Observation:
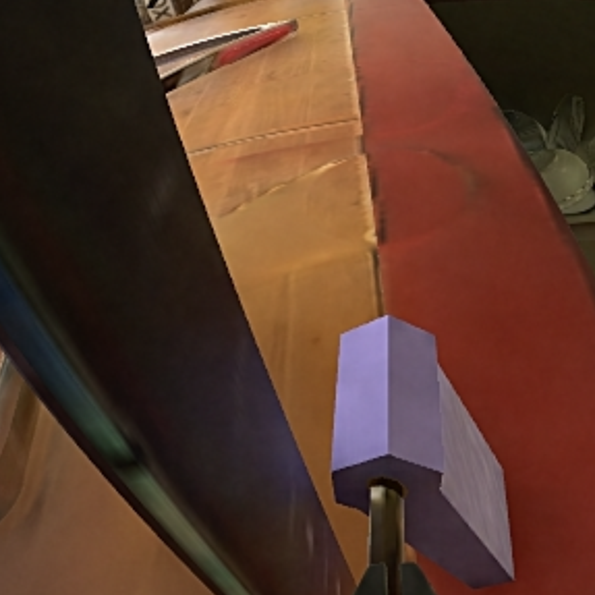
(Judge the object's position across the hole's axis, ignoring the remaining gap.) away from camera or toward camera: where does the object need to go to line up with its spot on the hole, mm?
away from camera, 2 mm

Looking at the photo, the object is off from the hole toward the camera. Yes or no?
Yes

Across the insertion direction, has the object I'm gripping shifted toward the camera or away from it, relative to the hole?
It has shifted toward the camera.
